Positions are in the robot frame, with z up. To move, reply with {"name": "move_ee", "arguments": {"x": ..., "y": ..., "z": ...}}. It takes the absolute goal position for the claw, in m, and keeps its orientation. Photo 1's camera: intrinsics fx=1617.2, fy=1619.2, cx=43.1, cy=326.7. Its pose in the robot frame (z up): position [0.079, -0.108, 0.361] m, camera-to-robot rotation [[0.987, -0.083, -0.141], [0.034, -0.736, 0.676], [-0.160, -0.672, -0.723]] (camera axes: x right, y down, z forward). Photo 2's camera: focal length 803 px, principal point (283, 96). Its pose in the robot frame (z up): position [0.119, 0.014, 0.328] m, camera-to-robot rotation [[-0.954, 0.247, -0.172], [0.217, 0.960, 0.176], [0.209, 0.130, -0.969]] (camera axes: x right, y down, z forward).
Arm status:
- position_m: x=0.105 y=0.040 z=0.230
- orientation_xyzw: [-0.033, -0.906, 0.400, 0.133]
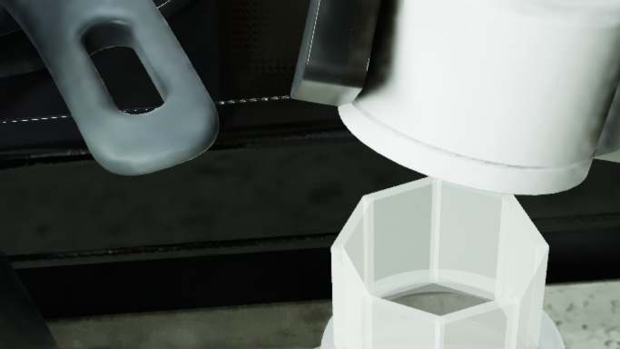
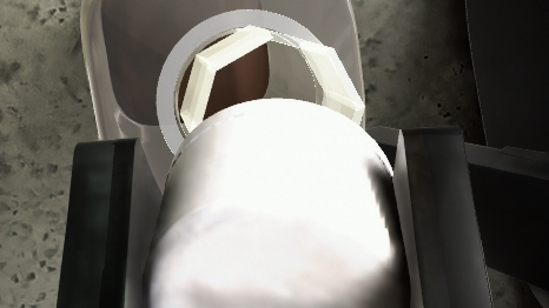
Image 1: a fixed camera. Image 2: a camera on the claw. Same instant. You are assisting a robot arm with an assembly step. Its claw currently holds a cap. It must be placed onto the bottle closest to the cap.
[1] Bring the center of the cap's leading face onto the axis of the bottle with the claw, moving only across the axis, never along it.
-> {"name": "move_ee", "arguments": {"x": 0.101, "y": 0.031, "z": 0.230}}
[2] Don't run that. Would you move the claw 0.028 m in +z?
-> {"name": "move_ee", "arguments": {"x": 0.105, "y": 0.040, "z": 0.258}}
